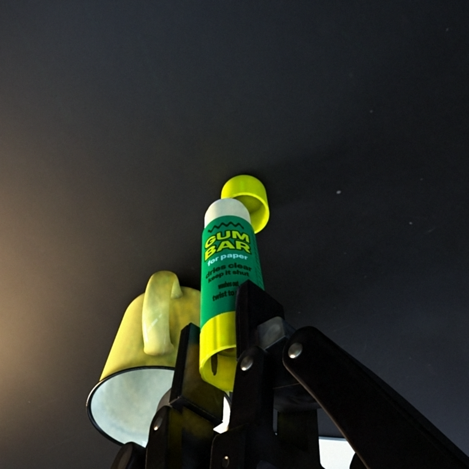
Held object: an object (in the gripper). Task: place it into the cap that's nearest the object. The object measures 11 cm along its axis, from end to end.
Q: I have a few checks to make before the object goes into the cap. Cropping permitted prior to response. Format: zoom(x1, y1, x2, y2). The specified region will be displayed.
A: zoom(120, 170, 310, 360)
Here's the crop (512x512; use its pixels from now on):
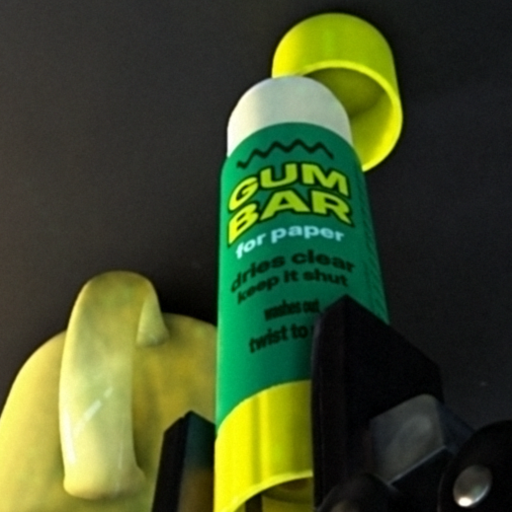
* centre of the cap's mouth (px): (335, 121)
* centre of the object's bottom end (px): (288, 121)
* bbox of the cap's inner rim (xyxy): [275, 66, 395, 171]
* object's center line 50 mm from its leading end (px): (298, 263)
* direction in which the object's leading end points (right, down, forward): [-0.05, -0.58, 0.82]
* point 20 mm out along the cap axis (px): (337, 166)
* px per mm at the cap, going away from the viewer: 3.8
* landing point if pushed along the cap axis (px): (288, 114)

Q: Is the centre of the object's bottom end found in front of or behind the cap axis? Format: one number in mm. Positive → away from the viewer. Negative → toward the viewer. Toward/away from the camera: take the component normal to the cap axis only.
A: -1.7

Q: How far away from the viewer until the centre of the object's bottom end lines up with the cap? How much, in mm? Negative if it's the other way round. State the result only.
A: +1.7

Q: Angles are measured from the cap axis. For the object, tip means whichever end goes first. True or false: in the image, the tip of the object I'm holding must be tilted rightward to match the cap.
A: True

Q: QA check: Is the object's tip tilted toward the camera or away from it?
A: The tip is tilted 3° toward the camera.

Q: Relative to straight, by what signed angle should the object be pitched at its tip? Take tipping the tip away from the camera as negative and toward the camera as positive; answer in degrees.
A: -3°

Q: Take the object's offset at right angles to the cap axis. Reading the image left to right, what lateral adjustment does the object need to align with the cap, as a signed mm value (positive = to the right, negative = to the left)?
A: +10.7 mm

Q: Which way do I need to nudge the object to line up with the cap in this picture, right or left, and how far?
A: Right, 10.7 mm
